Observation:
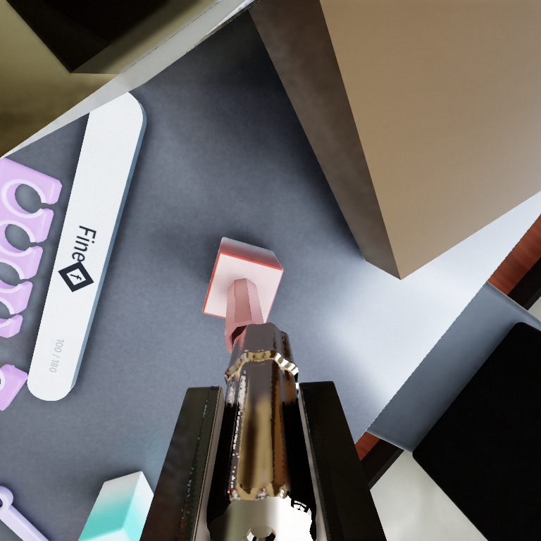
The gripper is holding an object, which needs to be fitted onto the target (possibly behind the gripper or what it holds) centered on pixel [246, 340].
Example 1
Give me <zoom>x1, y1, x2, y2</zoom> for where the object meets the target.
<zoom>110, 270, 350, 510</zoom>
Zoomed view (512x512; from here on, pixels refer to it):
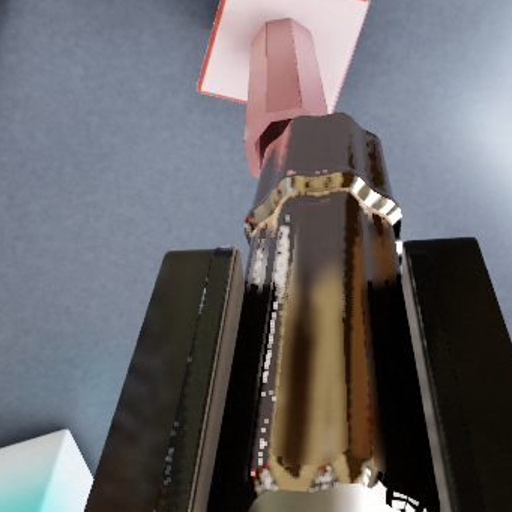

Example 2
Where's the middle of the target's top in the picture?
[290, 149]

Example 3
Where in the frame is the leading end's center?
[325, 165]

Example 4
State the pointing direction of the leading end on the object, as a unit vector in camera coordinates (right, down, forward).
[-0.02, -0.29, 0.96]

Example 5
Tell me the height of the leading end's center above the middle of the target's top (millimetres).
4 mm

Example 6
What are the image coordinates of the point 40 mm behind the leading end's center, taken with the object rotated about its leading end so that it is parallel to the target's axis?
[371, 436]

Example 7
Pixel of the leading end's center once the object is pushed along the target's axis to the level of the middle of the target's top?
[322, 149]

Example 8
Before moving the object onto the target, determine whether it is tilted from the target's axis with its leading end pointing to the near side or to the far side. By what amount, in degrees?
near side, 1 deg

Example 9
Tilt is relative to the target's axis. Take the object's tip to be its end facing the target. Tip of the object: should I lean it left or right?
Left.

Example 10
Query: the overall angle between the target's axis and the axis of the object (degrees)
5 deg
